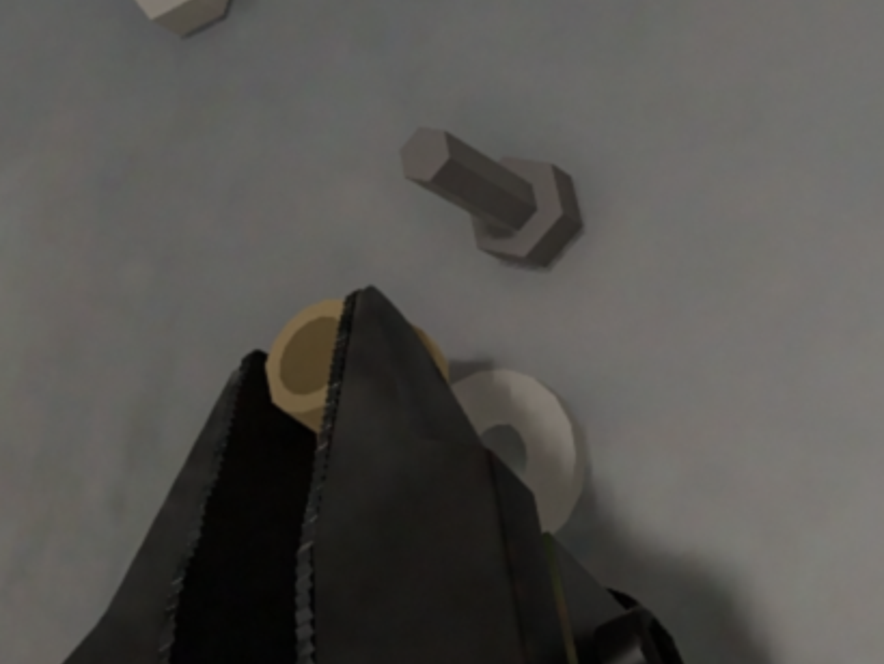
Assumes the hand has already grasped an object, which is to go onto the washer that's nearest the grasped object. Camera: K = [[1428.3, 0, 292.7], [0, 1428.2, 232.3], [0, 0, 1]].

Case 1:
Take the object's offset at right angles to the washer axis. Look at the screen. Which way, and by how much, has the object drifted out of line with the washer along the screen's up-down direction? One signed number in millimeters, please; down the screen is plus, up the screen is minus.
-1.9 mm
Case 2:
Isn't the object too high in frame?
Yes
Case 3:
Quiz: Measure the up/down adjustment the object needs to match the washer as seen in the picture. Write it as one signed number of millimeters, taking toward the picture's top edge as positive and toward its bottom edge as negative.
-1.9 mm
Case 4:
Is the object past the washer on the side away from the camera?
Yes
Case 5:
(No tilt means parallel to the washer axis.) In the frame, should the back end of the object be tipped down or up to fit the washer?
down
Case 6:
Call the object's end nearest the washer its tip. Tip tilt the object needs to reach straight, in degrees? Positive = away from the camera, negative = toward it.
+8°
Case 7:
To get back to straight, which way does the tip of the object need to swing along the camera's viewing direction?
Away from the camera
